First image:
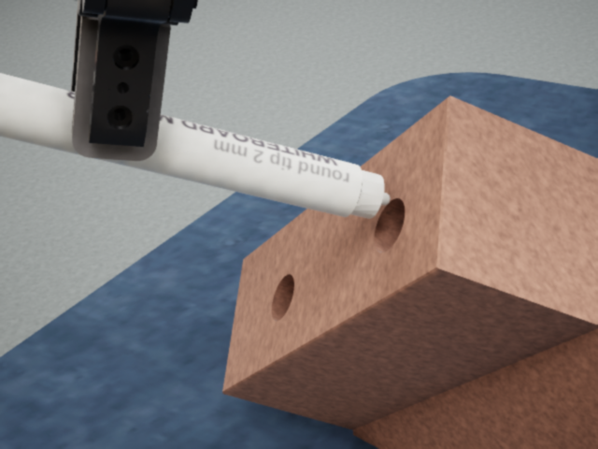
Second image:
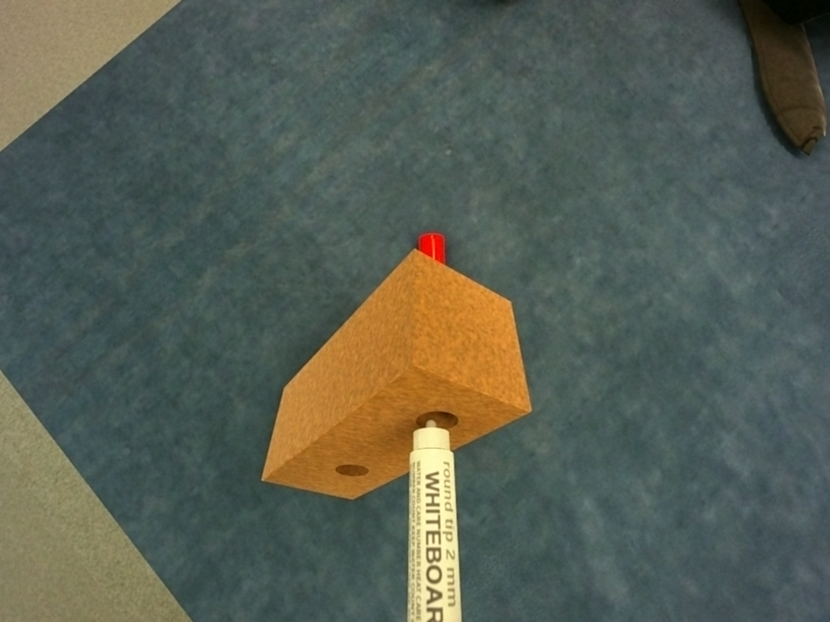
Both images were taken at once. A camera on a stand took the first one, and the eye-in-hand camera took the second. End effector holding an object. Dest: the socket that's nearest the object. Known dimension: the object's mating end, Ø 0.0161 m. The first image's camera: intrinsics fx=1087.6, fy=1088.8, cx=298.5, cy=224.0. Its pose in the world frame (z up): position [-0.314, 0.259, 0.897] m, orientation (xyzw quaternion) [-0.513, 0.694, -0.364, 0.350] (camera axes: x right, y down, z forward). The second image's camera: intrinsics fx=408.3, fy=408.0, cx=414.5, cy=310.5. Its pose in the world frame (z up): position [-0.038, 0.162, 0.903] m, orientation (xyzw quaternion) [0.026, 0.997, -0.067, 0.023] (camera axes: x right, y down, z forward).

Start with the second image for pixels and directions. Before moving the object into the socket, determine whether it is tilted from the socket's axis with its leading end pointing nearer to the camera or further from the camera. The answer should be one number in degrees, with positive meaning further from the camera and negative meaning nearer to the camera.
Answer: -6.5
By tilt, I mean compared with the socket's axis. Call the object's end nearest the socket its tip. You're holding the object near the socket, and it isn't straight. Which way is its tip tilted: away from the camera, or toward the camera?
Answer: toward
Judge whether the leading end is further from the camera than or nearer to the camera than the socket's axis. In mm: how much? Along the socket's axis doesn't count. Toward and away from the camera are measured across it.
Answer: Nearer, 7 mm
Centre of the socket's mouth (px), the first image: (389, 225)
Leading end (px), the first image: (389, 200)
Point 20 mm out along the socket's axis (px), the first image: (331, 204)
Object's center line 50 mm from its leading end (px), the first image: (233, 162)
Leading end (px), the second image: (430, 420)
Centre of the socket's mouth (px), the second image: (437, 421)
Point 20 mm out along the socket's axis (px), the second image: (438, 471)
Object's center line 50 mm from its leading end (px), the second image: (433, 573)
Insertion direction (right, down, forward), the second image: [0.01, -0.76, 0.65]
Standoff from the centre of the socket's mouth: 3 mm
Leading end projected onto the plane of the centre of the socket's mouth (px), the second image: (430, 413)
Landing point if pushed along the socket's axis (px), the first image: (397, 203)
